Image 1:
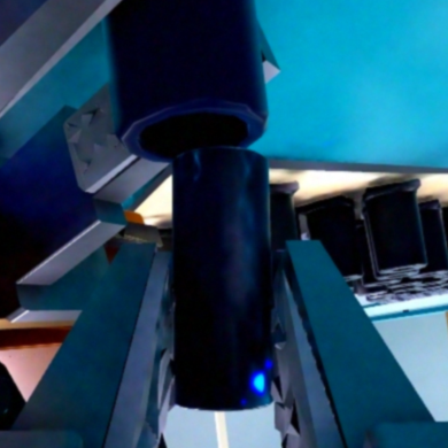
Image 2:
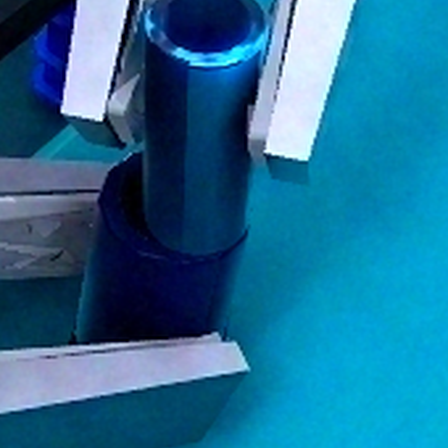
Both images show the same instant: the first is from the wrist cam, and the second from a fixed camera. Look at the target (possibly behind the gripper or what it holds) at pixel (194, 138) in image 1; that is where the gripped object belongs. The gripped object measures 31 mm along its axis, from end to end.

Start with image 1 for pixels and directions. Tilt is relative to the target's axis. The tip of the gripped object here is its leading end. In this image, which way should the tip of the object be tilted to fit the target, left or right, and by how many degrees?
Left, 6.1 degrees
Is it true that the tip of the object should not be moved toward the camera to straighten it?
Yes
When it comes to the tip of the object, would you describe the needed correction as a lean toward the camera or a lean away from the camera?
Away
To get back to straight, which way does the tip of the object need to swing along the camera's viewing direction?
Away from the camera
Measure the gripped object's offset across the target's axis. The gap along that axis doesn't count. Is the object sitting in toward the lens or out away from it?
out
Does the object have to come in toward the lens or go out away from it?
in
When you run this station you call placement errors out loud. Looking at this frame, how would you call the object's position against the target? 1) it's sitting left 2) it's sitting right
2
